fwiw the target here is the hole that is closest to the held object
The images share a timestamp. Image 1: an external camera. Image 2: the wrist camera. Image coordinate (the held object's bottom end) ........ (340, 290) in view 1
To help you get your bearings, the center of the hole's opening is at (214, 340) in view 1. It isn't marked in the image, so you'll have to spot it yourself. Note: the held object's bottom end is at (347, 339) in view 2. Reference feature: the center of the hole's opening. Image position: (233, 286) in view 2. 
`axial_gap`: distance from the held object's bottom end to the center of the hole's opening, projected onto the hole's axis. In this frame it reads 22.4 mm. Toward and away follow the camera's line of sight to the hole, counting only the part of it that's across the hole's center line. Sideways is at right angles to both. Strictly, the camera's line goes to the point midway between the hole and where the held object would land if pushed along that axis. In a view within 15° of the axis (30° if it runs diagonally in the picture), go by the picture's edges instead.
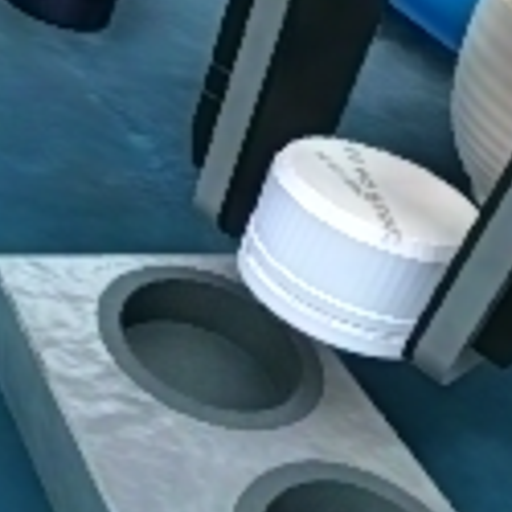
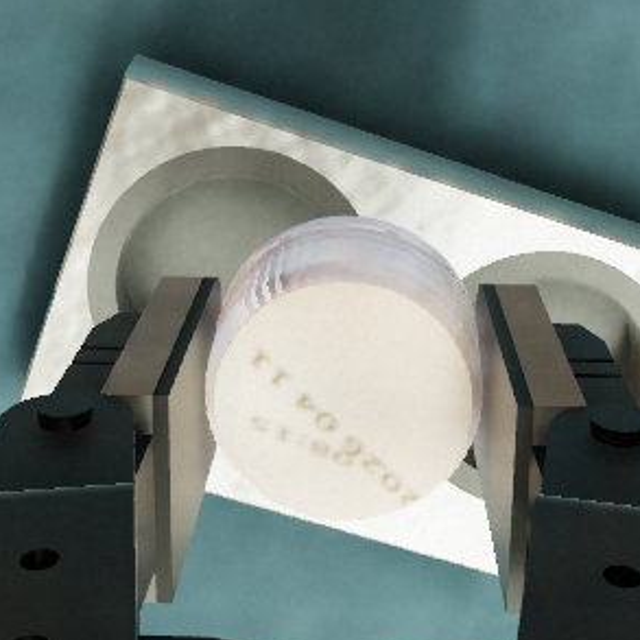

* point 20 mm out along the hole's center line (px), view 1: (258, 247)
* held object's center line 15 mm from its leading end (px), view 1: (382, 202)
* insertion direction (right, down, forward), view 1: [-0.34, 0.68, 0.65]
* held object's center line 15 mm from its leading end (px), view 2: (345, 390)
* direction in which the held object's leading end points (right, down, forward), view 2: [0.02, -0.22, 0.98]
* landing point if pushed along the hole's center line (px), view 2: (336, 276)
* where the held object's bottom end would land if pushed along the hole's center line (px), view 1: (280, 393)

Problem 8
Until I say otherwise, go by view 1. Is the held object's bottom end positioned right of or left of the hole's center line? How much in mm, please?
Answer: right, 14 mm

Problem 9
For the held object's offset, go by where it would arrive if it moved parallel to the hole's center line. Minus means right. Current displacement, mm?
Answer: -14 mm

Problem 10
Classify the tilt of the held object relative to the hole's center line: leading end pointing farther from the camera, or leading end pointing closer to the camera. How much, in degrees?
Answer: closer, 3°

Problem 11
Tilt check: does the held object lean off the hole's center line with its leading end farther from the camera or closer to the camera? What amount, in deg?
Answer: closer, 3°

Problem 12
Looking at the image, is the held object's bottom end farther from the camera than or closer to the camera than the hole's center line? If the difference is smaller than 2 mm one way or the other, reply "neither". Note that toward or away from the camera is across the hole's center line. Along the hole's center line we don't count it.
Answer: closer

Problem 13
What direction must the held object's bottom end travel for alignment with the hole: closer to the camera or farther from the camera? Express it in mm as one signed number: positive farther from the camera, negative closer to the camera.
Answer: +5

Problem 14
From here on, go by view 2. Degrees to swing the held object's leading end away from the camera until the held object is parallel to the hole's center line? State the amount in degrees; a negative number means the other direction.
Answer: -1
